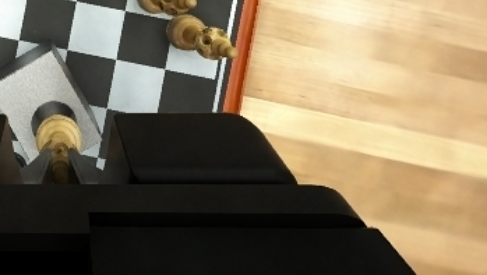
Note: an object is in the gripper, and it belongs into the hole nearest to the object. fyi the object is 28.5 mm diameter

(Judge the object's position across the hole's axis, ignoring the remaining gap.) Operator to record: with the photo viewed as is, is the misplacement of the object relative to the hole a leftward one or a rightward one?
Rightward

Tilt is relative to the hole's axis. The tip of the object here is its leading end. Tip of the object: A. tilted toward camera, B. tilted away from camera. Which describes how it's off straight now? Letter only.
B

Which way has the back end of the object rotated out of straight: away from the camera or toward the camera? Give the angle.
Toward the camera, 13°

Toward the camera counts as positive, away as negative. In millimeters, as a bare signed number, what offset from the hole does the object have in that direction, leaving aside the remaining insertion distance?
-4.1

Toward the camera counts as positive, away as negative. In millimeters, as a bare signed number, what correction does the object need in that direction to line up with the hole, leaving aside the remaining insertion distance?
4.1

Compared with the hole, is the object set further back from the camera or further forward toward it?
Further back
